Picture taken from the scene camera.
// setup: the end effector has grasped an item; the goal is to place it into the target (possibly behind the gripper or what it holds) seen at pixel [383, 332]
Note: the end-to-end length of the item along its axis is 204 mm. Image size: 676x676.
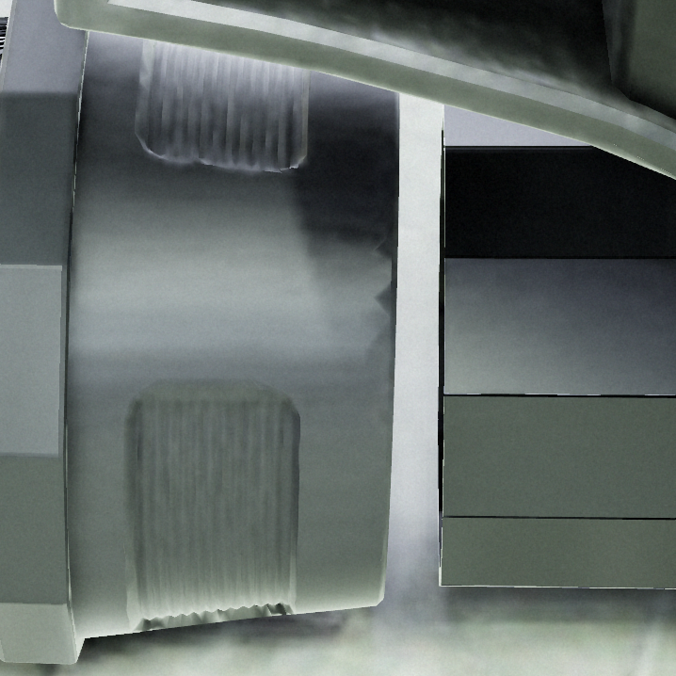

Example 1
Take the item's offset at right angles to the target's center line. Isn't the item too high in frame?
No

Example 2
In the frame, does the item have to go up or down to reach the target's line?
It has to go up in the frame.

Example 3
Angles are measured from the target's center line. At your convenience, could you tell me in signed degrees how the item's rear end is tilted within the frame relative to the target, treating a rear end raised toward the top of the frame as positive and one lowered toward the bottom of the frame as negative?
+1.8°

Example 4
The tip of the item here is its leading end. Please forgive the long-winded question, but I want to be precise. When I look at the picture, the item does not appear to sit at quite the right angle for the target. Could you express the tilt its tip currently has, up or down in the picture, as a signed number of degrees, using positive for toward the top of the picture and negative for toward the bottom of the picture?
-1.8°
